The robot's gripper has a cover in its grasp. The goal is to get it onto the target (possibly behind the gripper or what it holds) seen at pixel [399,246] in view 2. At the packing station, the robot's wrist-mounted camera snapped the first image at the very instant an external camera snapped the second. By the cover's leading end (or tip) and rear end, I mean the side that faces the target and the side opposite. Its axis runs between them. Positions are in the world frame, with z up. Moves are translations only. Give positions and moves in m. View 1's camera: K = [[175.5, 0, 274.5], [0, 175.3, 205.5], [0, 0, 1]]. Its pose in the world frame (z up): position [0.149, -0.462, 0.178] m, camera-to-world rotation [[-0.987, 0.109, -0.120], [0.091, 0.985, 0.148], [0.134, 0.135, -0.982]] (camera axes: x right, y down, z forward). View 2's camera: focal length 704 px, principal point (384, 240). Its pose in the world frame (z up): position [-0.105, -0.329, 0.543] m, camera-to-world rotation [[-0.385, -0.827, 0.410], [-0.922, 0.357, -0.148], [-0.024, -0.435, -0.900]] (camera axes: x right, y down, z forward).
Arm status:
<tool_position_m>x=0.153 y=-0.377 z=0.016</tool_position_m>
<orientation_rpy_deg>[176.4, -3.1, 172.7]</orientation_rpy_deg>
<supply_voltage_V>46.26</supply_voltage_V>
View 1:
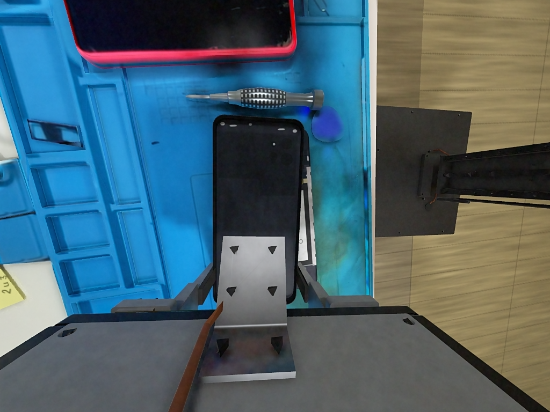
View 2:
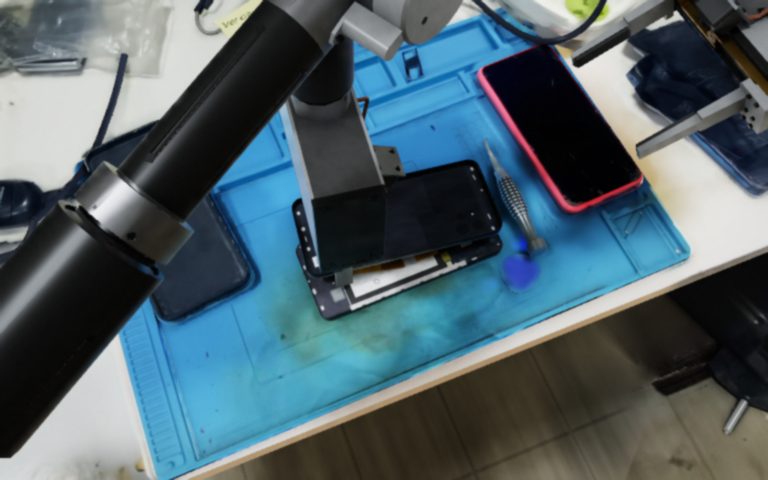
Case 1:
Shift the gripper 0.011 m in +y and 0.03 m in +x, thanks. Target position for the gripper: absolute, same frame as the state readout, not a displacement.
x=0.183 y=-0.366 z=0.016

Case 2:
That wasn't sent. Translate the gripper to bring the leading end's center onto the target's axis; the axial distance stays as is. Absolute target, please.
x=0.134 y=-0.371 z=0.016

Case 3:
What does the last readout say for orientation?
[176.4, -3.1, 172.7]
